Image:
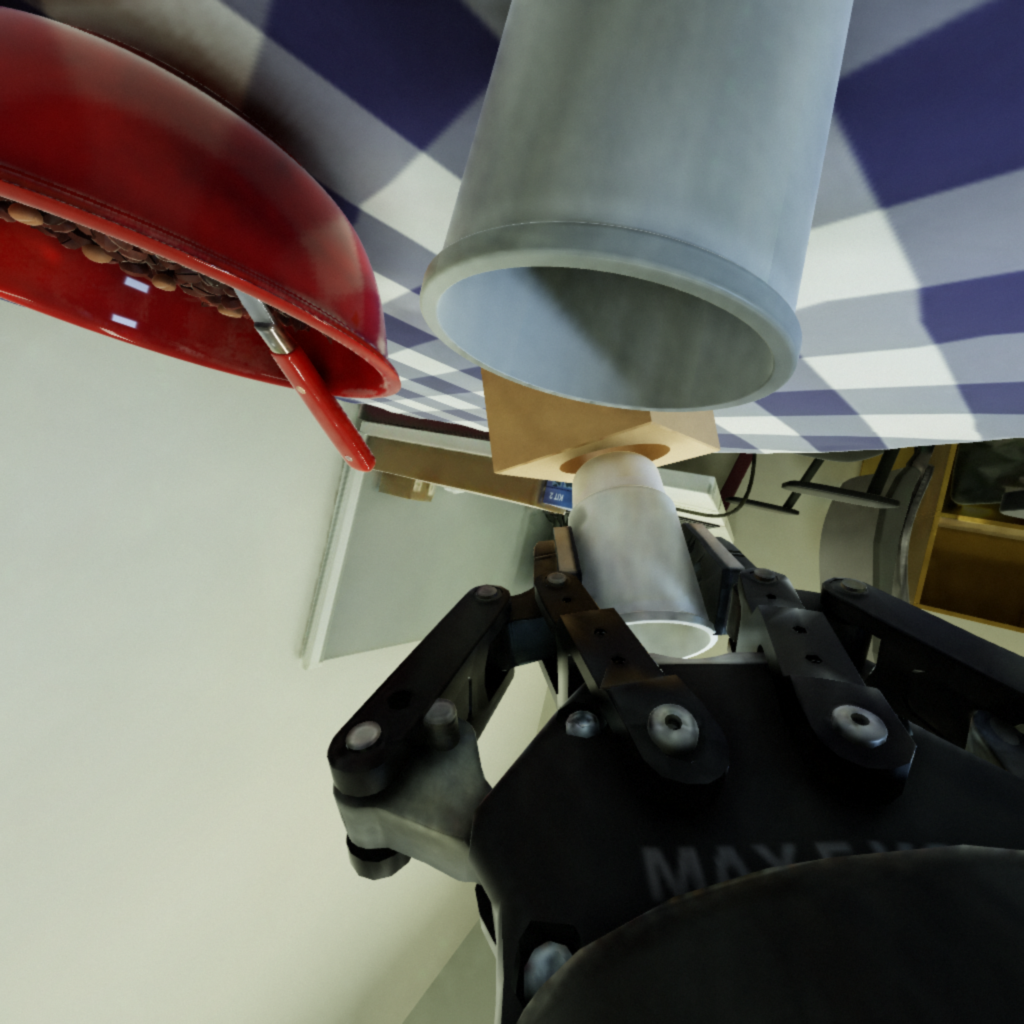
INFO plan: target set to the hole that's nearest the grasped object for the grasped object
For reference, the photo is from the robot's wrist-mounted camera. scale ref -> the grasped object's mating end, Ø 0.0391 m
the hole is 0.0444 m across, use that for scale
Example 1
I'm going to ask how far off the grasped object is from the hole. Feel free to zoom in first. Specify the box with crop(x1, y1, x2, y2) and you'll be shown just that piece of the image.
crop(480, 320, 790, 630)
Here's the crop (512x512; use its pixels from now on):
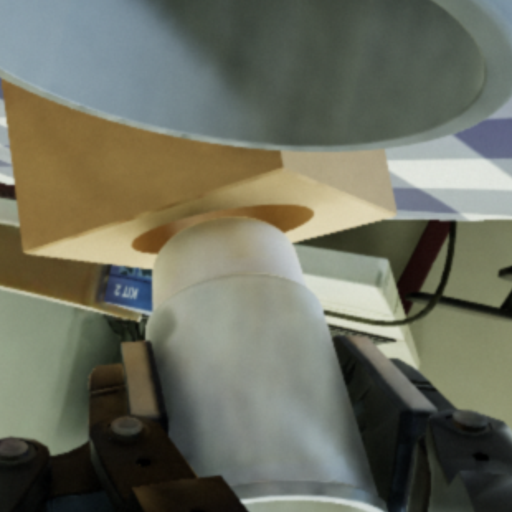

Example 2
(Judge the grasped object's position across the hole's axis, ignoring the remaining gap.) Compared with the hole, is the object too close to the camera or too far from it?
Too close

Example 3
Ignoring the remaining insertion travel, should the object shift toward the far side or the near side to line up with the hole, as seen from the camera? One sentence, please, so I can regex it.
It should shift toward the far side.

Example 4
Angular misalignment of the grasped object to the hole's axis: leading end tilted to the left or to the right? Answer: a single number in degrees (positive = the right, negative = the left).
0

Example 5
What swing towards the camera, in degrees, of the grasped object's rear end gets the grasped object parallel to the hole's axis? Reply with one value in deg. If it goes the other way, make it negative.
-27
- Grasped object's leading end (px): (220, 253)
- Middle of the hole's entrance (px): (220, 231)
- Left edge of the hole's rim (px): (132, 247)
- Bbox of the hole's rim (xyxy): [131, 204, 313, 254]
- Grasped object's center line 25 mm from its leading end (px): (234, 341)
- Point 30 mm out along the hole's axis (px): (240, 351)
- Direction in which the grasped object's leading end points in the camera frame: [0.00, -0.83, 0.56]
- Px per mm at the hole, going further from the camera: 0.8
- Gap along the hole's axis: 6.4 mm
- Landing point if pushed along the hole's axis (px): (216, 227)
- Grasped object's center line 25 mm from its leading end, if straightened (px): (237, 356)
